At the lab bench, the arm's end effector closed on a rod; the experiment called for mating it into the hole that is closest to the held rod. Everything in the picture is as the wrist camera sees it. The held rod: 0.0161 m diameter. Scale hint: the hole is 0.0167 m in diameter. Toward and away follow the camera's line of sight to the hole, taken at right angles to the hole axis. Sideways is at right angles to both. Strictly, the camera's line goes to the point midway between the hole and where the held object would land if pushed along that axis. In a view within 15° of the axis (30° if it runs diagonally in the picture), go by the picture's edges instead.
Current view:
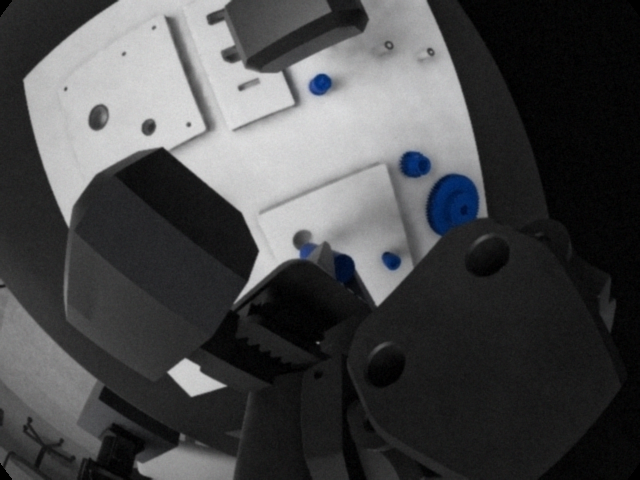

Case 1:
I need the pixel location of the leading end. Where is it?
[310, 254]
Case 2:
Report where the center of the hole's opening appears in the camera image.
[303, 240]
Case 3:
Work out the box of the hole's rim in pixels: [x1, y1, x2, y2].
[292, 229, 314, 251]
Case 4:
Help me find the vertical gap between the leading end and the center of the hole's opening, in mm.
18.4 mm
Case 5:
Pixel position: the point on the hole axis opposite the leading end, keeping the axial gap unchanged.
[308, 248]
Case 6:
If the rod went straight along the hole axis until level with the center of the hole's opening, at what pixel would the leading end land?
[305, 245]
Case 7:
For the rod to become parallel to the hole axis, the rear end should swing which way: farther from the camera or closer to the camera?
farther
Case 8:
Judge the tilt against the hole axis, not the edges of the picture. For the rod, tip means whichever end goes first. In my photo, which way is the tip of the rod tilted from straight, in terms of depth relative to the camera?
Away from the camera
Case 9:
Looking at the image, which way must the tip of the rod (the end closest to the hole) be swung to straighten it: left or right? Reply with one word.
right
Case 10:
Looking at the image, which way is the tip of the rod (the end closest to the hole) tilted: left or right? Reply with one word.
left
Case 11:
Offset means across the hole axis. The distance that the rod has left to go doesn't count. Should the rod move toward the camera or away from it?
toward
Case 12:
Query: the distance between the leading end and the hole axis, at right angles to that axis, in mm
4.3 mm
